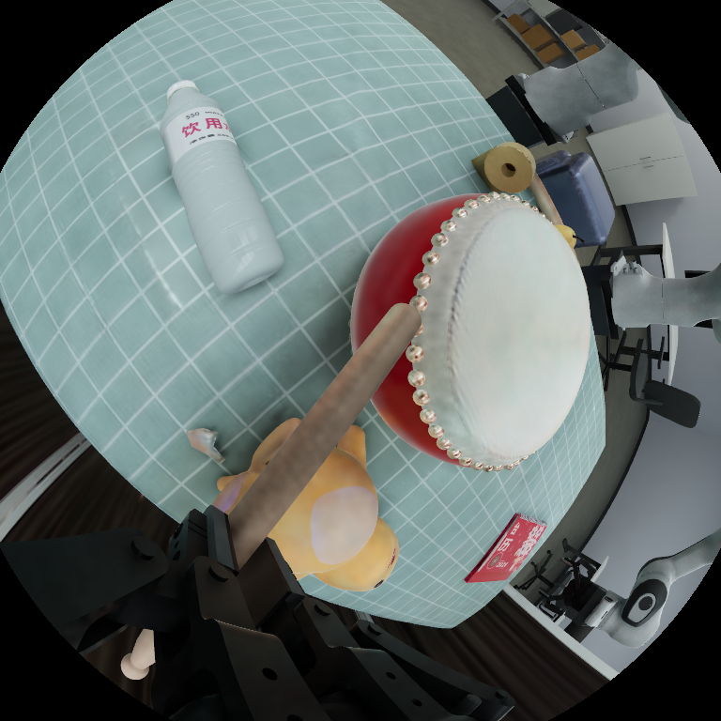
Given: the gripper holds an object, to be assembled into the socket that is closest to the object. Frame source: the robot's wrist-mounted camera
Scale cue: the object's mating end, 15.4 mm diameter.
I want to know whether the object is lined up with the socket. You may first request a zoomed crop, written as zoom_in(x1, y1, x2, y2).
zoom_in(270, 70, 640, 440)
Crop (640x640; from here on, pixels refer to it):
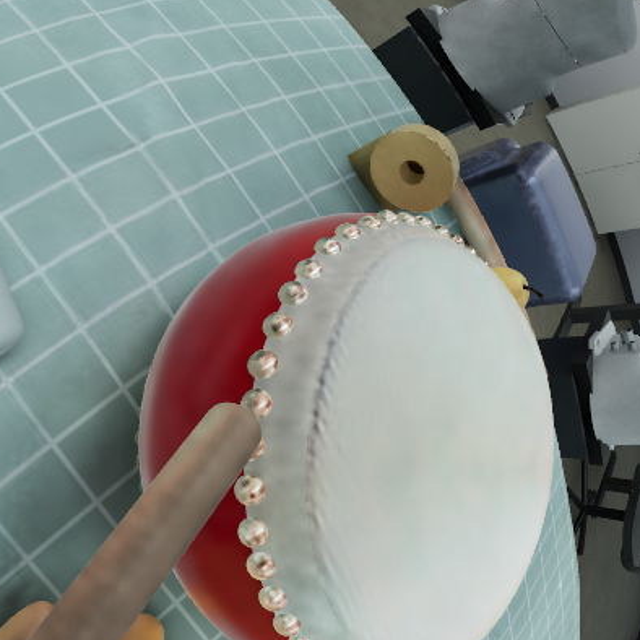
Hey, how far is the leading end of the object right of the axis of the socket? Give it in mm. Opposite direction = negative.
3.1
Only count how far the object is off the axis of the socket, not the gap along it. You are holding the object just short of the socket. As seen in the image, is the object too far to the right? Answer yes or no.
Yes
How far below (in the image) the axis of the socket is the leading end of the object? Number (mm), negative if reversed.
-3.5
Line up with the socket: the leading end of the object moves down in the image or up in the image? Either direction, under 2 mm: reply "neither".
Down
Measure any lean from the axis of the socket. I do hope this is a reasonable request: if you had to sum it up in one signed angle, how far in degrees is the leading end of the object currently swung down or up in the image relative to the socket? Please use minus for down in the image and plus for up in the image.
+3°
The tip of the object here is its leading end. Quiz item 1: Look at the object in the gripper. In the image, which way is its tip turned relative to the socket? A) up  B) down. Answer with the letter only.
A
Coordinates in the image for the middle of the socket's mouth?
(411, 172)
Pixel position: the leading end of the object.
(241, 418)
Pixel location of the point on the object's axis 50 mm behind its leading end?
(124, 574)
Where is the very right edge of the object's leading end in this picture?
(263, 430)
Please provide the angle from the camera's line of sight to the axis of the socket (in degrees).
17°
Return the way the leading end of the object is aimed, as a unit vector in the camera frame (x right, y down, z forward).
[0.57, -0.74, 0.36]
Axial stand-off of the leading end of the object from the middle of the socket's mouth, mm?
Hard to tell from this far: roughly 251 to 288 mm. A closer look would settle it.
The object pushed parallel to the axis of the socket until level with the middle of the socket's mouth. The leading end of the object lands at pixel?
(417, 170)
